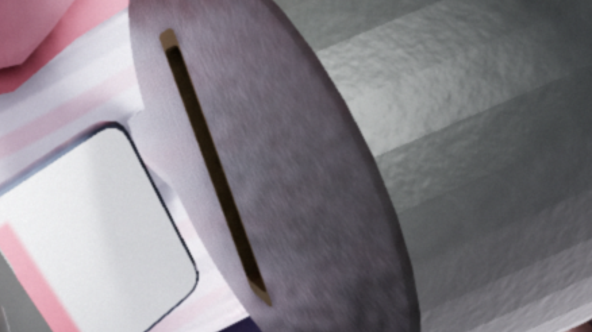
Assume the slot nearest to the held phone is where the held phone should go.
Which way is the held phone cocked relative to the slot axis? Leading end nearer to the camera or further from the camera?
further

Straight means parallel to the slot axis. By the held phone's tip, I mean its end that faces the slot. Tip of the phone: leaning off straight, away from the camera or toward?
Away

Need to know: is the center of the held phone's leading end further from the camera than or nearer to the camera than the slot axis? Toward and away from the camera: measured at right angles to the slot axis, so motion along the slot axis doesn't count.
further

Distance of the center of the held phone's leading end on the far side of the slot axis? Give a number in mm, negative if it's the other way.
27.8

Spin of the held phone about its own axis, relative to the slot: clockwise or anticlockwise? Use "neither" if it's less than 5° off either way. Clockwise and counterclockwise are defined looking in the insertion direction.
clockwise

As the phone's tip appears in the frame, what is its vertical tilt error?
Tip tilted up

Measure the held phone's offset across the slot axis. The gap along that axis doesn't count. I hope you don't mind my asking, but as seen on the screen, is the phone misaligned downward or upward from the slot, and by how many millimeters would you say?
Downward, 1.5 mm
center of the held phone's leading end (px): [160, 201]
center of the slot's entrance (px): [216, 172]
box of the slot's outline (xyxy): [164, 43, 268, 295]
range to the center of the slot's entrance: 13.0 cm
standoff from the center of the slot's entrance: 14.3 mm
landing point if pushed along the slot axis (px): [196, 185]
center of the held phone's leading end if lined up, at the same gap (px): [172, 190]
